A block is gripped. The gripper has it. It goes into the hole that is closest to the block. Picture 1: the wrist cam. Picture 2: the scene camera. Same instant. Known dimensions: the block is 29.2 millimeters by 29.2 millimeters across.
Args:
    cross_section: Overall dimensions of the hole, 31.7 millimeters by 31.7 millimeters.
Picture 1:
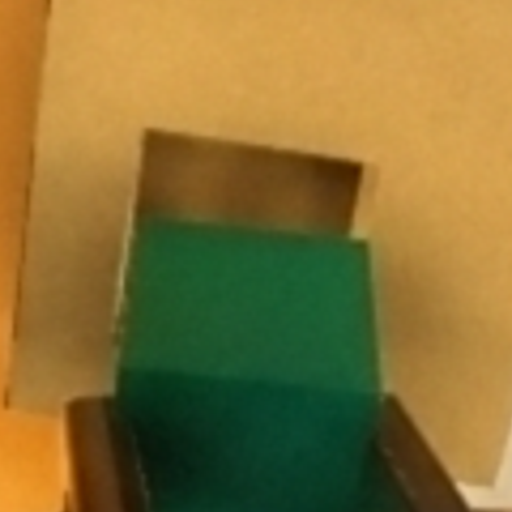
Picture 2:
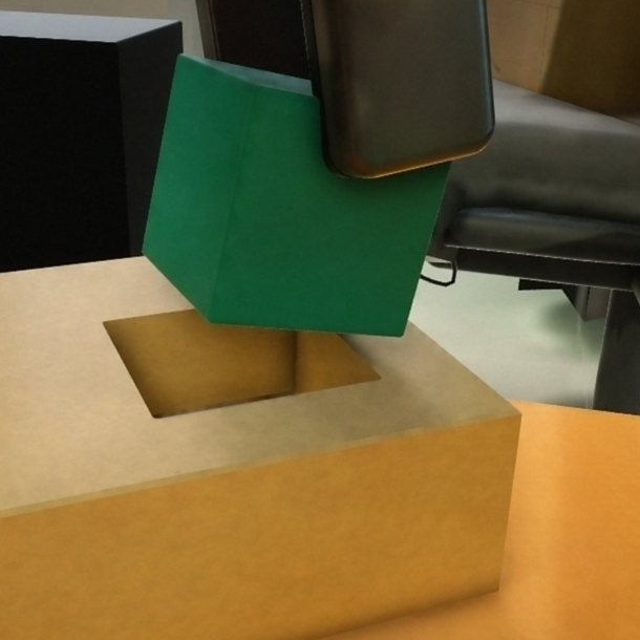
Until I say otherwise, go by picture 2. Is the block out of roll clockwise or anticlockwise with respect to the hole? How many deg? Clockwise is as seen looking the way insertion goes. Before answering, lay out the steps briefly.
Across its leading end, its midline runs from (171,286) to (355,303)
Matched to the hole, that would run from (169,284) to (357,304)
So it's rolled about 3° anticlockwise
Final answer: anticlockwise, 3°

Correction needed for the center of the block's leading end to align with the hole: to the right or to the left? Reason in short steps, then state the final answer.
Leading end at (267,295), hole at (234,348)
Gap along the axis ≈ 7.2 mm
Pushed straight in, it lands at (267,341)
Its miss has a component of 33.1 px to the right
Scale that way ≈ 6.94 px/mm
Offset = 33.1 / 6.94 = 4.8 mm
Final answer: left

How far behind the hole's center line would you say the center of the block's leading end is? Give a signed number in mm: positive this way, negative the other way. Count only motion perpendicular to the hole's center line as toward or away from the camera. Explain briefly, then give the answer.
Picture 2: leading end at (267,295), hole at (234,348)
Picture 1: leading end at (241,317), hole at (242,258)
Let g be the gap along the axis, d the offset away from picture 2's camera, and s the offset to the right in picture 2
s ≈ 4.8 mm
In picture 2 it looks 7.6 mm out along the axis: 0.9 g + 0.43 d - 0.01 s = 7.6
In picture 1 it looks 0.1 mm across the axis (right is positive): 0.89 d - 0.45 s = 0.1
Solving: g = 7.3 mm, d = 2.5 mm
Final answer: +2.5

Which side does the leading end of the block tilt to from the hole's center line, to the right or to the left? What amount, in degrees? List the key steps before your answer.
Leading end at (267,295)
20 mm back along its center line: (299,156)
If it were straight, that would be at (267,156)
The difference has a component of 31.9 px to the right
At about 7.43 px/mm, that's 31.9 / 7.43 = 4.3 mm
Its tail end leans asin(4.3 / 20) = 12° that way, so its leading end points to the left
Final answer: left, 12°

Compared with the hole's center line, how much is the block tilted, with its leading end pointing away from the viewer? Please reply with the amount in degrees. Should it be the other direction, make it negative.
-6

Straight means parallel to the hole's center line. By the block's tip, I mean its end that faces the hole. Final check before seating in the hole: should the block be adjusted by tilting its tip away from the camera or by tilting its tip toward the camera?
It should be adjusted by tilting its tip 6° away from the camera.

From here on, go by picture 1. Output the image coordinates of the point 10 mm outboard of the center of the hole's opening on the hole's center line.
(241,287)

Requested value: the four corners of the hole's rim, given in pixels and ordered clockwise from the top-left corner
(139,126), (382,165), (336,382), (110,346)

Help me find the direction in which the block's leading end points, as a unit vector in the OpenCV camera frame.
[0.17, -0.64, 0.75]

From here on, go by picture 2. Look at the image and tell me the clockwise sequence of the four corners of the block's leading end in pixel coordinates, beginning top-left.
(140,254), (312,272), (404,339), (208,325)

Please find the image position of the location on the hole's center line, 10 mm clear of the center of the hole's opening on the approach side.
(233,283)

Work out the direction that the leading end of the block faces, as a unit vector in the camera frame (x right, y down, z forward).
[-0.22, 0.92, 0.32]

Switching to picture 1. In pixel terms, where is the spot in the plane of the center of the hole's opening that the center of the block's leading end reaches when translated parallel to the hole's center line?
(242,295)

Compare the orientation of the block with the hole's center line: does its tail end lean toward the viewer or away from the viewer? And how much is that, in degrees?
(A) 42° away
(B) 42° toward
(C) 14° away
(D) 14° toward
C

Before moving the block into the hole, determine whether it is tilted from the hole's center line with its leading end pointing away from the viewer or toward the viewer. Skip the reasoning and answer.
toward
